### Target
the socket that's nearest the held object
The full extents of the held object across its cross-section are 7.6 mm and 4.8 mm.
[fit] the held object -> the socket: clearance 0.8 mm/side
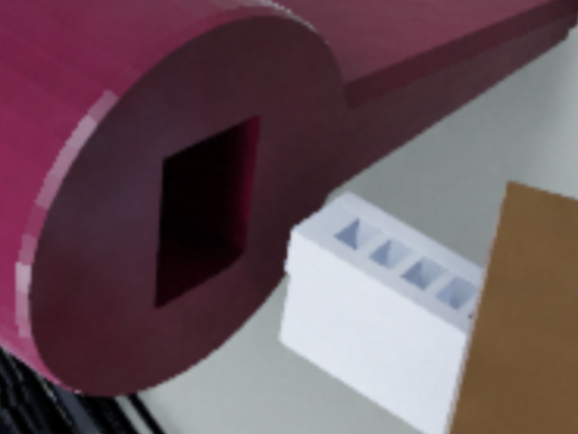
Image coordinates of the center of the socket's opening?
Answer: (207, 212)
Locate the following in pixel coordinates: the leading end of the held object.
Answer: (309, 263)
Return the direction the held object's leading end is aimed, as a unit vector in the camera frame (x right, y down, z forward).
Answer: [-0.84, -0.47, 0.25]
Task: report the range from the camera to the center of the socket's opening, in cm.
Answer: 6.1 cm
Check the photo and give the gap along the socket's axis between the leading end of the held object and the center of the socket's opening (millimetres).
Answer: 4 mm
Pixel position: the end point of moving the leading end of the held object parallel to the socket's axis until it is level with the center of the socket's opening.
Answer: (255, 230)
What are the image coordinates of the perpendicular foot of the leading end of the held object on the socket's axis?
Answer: (264, 247)
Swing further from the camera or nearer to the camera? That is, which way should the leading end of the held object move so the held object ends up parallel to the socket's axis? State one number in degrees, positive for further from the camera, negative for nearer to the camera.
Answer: 3.1
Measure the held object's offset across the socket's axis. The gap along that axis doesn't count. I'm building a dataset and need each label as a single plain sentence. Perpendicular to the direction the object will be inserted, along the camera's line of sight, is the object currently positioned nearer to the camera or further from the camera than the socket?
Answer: It is positioned further from the camera.
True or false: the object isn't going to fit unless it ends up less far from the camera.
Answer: True
